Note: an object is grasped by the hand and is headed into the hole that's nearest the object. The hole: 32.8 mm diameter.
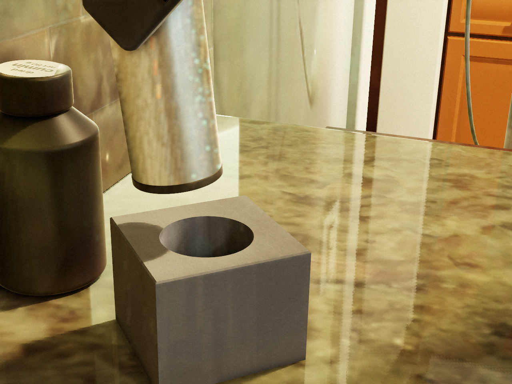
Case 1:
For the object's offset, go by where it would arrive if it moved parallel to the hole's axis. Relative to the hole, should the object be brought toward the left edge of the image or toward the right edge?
It should be brought toward the right edge.
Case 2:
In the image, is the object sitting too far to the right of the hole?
No
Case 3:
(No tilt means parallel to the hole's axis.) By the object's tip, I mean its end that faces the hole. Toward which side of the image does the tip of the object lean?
Right
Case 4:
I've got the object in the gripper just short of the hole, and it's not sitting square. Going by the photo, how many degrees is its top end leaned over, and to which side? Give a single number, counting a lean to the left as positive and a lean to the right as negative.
7°
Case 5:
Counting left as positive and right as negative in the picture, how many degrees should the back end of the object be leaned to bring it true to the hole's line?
-7°
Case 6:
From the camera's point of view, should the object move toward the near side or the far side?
Toward the near side.
